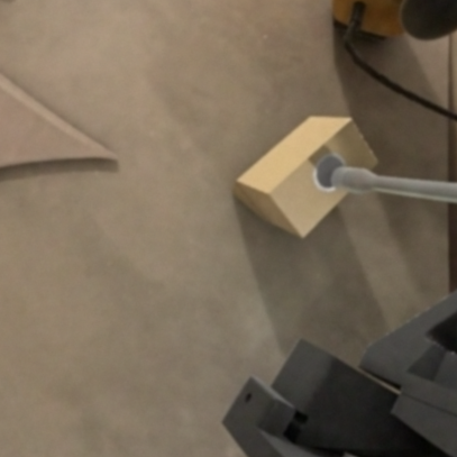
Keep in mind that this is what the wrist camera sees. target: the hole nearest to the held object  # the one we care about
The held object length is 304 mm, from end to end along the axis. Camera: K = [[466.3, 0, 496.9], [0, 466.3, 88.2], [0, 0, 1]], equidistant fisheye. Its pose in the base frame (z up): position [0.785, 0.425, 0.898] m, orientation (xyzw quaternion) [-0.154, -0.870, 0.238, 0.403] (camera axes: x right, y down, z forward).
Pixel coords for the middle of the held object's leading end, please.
[340, 178]
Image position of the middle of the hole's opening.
[330, 172]
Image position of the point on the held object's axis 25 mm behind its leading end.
[358, 179]
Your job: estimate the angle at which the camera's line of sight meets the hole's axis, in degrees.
31
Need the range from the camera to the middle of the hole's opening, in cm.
29.6 cm
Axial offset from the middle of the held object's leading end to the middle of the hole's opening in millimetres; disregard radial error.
2.3 mm
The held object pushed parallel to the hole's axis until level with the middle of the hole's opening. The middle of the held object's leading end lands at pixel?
[338, 177]
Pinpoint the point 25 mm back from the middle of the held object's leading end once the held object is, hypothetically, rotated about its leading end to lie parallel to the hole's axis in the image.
[363, 183]
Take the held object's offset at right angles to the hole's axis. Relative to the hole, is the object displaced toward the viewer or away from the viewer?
Away from the viewer
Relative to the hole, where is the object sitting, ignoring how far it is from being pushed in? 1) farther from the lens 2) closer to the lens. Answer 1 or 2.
1
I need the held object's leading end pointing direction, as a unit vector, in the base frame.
[-0.12, -0.42, -0.90]
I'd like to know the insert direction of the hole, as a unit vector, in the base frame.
[0.00, -0.51, -0.86]
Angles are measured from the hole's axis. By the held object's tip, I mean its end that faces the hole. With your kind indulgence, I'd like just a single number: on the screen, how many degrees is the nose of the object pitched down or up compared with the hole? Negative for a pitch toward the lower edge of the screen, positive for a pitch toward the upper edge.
-3°
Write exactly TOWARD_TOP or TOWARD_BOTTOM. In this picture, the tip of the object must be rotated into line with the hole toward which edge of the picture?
TOWARD_TOP
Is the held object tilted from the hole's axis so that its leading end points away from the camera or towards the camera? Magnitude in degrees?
9° away
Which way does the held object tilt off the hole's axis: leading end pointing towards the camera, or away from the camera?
away
